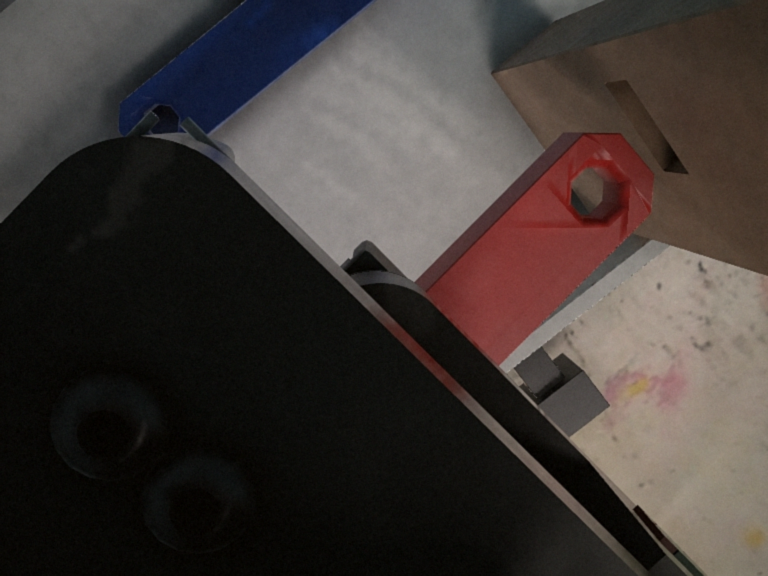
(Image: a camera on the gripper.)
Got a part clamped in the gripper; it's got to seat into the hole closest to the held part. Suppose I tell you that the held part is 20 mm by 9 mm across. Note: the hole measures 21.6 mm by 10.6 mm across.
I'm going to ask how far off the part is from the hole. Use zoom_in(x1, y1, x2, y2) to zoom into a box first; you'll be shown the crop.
zoom_in(298, 0, 768, 470)
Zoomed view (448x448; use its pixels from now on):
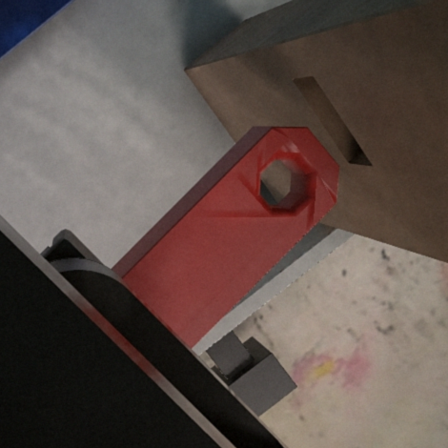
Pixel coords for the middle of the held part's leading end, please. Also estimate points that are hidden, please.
x=312, y=146
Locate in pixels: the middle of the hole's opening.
x=331, y=121
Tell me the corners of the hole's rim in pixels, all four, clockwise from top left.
x=291, y=79, x=312, y=75, x=373, y=166, x=348, y=163
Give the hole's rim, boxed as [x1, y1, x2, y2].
[291, 75, 373, 166]
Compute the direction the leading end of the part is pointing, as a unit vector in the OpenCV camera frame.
[0.71, -0.71, 0.00]
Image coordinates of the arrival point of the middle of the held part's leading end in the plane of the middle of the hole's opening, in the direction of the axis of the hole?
x=344, y=121
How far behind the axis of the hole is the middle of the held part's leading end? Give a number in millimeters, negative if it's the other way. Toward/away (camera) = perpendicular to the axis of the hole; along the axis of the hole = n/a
-6
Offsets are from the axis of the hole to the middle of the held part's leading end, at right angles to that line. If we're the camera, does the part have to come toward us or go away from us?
away from us
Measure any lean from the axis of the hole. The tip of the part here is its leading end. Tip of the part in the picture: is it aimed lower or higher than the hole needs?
higher
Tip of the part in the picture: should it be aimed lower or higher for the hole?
lower
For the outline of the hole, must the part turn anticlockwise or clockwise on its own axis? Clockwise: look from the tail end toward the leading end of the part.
Anticlockwise
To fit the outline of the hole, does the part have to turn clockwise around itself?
No
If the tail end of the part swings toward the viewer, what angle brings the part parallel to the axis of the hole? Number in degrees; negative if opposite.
-2
